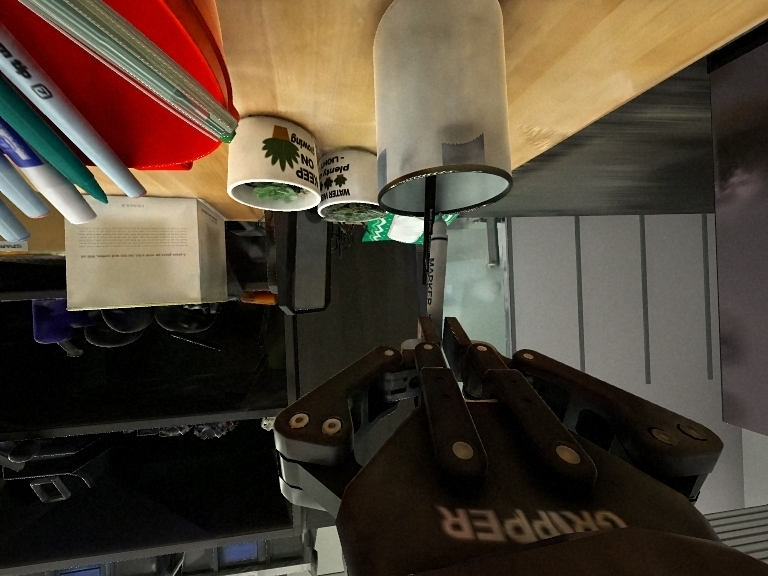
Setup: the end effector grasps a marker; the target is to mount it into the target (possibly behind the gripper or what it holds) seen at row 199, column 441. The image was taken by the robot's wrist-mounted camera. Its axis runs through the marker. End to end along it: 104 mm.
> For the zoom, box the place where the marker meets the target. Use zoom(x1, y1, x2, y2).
zoom(330, 100, 570, 340)
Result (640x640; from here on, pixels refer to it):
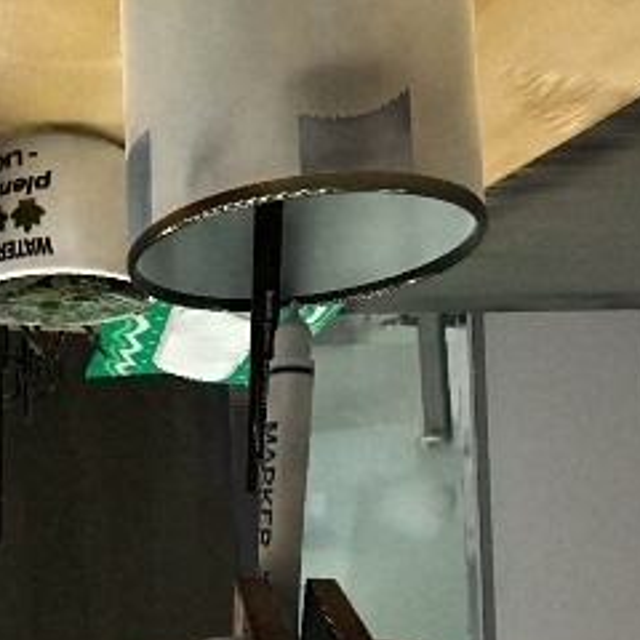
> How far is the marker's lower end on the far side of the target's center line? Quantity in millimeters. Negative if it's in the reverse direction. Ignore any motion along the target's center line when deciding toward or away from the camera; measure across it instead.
17.0
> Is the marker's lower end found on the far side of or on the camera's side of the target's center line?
far side
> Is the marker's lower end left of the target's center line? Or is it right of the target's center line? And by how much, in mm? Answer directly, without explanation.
left, 1.3 mm
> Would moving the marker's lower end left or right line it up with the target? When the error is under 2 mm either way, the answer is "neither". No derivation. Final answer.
neither
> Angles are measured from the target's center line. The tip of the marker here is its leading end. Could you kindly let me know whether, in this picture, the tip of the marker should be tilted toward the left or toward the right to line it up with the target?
The tip should be tilted toward the left.
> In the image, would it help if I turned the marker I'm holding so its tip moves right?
No
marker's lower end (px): (294, 300)
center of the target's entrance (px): (298, 264)
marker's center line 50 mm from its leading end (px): (284, 508)
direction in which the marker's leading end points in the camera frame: [0.05, -1.00, 0.02]
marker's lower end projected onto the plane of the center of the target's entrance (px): (293, 288)
